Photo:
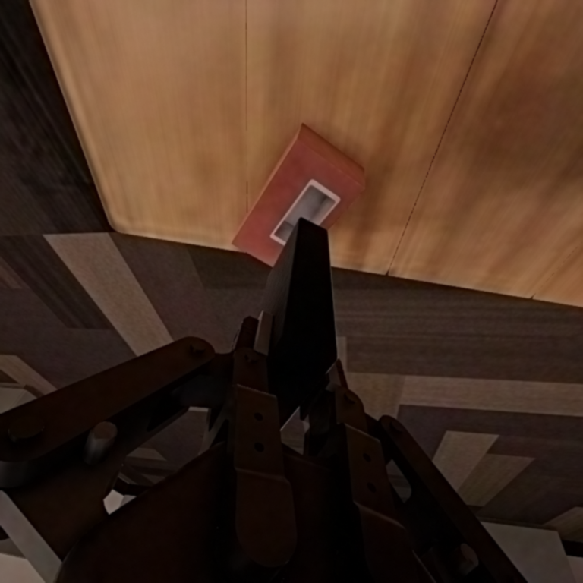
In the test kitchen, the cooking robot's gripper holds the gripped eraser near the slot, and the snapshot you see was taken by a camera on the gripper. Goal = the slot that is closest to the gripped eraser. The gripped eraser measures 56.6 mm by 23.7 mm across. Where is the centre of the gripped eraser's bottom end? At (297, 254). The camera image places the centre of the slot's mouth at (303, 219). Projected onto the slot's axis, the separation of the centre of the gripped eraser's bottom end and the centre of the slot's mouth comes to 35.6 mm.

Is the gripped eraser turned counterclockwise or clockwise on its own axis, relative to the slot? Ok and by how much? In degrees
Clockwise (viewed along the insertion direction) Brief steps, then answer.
Across its leading end, its midline runs from (283, 247) to (310, 260)
Matched to the slot, that would run from (284, 246) to (309, 262)
So it's rolled about 7° counterclockwise
Final answer: Counterclockwise, 7°

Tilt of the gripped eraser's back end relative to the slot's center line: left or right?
Right

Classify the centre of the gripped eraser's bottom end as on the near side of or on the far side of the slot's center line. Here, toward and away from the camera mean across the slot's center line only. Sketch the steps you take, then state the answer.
Leading end at (297, 254), slot at (303, 219)
Gap along the axis ≈ 35.6 mm
Pushed straight in, it lands at (302, 228)
Its miss has a component of 9.5 px to the far side
Scale that way ≈ 1.02 px/mm
Offset = 9.5 / 1.02 = 9.3 mm
Final answer: Far side

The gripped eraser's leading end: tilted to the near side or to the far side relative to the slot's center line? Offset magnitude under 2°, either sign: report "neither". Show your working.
Leading end at (297, 254)
50 mm back along its center line: (292, 287)
If it were straight, that would be at (287, 300)
The difference has a component of 12.4 px to the near side
At about 1.08 px/mm, that's 12.4 / 1.08 = 11.5 mm
Its back end leans asin(11.5 / 50) = 13° that way, so its leading end points to the far side
Final answer: Far side

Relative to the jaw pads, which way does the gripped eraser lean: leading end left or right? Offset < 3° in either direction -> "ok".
ok

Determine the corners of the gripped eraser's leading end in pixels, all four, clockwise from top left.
(300, 215), (328, 230), (294, 288), (268, 275)

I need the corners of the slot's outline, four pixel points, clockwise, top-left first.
(310, 183), (336, 201), (296, 248), (273, 234)

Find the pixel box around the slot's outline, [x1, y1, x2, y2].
[273, 183, 336, 248]

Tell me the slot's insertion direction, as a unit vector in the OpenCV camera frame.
[0.14, -0.69, 0.71]

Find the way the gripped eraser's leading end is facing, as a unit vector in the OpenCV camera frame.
[0.07, -0.52, 0.85]
